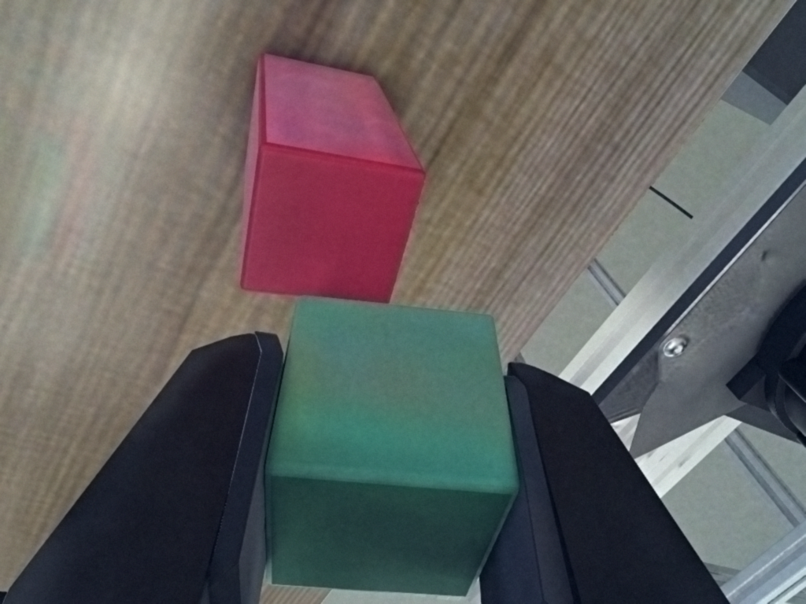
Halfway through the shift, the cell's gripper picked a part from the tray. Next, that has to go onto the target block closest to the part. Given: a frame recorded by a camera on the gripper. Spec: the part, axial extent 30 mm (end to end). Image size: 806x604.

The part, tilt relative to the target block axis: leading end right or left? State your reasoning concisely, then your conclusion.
Leading end at (386, 368)
20 mm back along its center line: (382, 476)
If it were straight, that would be at (409, 464)
The difference has a component of 29.0 px left
At about 7.32 px/mm, that's 29.0 / 7.32 = 4.0 mm
Its rear end leans asin(4.0 / 20) = 12° that way, so its leading end points right
Answer: Right
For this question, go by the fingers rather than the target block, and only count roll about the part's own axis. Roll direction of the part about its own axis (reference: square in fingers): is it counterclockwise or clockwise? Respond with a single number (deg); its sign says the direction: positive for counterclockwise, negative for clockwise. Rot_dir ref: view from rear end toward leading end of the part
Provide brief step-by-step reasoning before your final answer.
Across its leading end, its midline runs from (295, 360) to (474, 377)
Square in the fingers, that would run from (295, 360) to (475, 376)
So it's rolled about 0°
Answer: 0
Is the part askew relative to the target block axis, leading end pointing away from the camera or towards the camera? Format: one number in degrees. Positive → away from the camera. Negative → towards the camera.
-5
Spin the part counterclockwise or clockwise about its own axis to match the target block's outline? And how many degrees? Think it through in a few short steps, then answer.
Across its leading end, its midline runs from (295, 360) to (474, 377)
Matched to the target block, that would run from (296, 351) to (471, 384)
So it's rolled about 7° counterclockwise
Answer: Clockwise, 7°
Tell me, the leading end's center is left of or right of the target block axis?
Right
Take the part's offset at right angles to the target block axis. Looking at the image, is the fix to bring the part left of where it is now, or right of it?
The fix is to bring it left.
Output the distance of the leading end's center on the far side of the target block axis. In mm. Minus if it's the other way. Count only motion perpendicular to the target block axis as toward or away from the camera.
12.9
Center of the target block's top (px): (331, 235)
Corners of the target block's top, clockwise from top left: (258, 143), (429, 173), (389, 309), (238, 293)
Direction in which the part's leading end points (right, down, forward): [0.00, -0.66, 0.75]
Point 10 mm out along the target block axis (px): (336, 264)
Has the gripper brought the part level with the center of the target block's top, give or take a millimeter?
No
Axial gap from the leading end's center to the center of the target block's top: 23.5 mm
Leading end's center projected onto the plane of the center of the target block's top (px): (366, 288)
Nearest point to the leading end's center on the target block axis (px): (345, 311)
